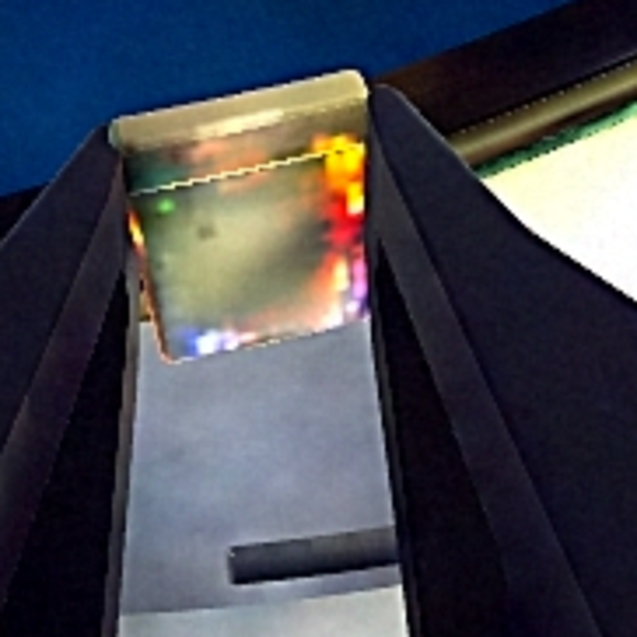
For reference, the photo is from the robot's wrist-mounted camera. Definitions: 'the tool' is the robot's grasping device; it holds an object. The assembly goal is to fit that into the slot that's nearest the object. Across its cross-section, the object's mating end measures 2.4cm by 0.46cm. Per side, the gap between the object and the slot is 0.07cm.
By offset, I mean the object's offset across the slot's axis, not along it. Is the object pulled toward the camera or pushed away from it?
pushed
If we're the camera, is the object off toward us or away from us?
away from us
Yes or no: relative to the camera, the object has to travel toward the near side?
Yes
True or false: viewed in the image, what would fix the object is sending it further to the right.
True
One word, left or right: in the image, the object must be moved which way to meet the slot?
right
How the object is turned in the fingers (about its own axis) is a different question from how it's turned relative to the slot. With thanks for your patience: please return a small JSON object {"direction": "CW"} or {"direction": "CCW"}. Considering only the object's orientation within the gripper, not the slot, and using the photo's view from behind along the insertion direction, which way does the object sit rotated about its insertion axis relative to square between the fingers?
{"direction": "CCW"}
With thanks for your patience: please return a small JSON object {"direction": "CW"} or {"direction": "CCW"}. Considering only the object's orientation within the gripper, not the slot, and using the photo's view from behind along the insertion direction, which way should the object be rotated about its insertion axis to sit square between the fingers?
{"direction": "CW"}
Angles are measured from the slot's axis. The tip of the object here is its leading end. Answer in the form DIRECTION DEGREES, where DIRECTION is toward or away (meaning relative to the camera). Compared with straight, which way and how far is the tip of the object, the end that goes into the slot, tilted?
away 11.8
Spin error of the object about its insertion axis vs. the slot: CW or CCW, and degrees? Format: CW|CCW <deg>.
CCW 7.6
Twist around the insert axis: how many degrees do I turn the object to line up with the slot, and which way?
7.6°, clockwise
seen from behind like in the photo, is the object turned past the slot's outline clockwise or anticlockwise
anticlockwise
